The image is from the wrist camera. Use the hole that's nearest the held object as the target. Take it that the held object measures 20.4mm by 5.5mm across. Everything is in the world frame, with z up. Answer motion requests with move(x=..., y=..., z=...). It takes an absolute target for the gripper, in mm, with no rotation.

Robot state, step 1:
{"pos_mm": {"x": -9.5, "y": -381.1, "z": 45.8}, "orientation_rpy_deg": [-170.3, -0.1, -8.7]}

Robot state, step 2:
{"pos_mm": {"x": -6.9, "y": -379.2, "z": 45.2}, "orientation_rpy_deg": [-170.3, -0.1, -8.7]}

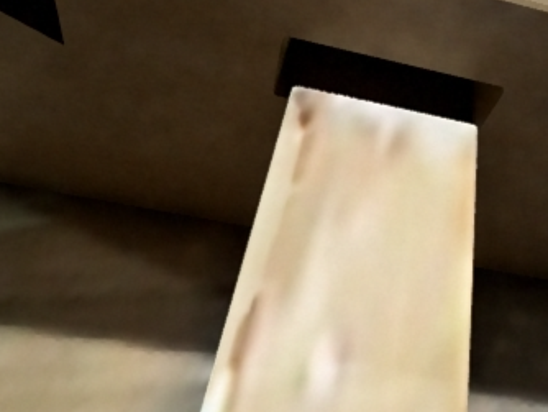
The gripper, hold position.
move(x=-6.9, y=-379.2, z=45.2)
